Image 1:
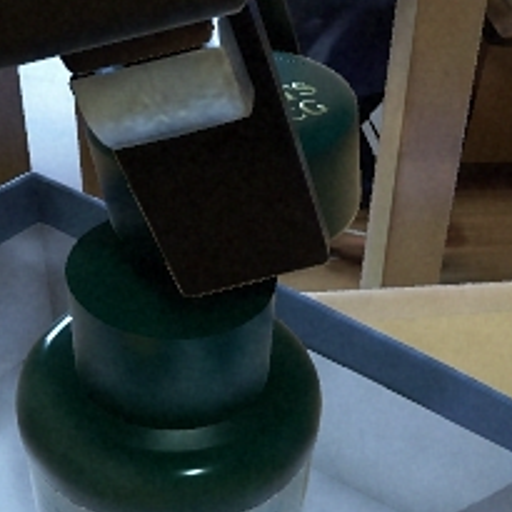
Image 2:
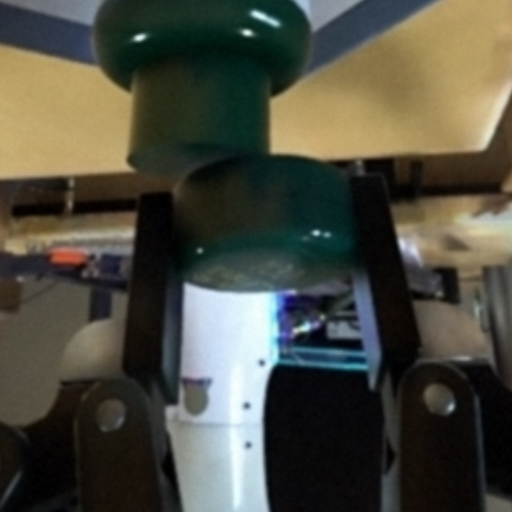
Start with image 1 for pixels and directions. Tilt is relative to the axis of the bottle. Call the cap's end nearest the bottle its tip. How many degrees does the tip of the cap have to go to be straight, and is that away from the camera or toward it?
4°, away from the camera
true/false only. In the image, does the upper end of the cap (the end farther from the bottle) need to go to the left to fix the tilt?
false
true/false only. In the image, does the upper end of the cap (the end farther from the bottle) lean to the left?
true
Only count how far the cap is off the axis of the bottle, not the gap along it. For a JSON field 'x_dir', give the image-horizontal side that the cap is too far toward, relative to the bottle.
right
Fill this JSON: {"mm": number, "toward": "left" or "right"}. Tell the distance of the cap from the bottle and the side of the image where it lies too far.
{"mm": 9.4, "toward": "right"}
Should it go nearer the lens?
Yes
